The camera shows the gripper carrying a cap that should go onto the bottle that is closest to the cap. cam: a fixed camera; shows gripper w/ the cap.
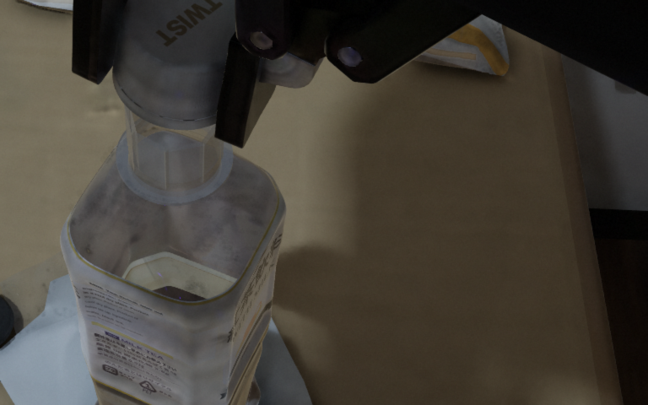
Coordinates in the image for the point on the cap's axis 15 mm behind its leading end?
[184, 37]
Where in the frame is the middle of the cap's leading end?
[178, 77]
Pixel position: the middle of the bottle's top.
[175, 111]
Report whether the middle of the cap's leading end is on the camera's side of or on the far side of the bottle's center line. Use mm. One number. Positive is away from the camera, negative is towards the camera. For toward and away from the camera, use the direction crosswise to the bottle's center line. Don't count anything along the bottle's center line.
-6.4
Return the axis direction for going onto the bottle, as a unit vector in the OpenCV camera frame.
[-0.11, 0.54, 0.84]
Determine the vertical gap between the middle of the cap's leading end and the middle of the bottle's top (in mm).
22.3
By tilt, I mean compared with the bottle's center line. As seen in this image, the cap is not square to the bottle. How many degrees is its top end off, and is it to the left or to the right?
6 degrees, to the right
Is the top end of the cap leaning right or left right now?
Right
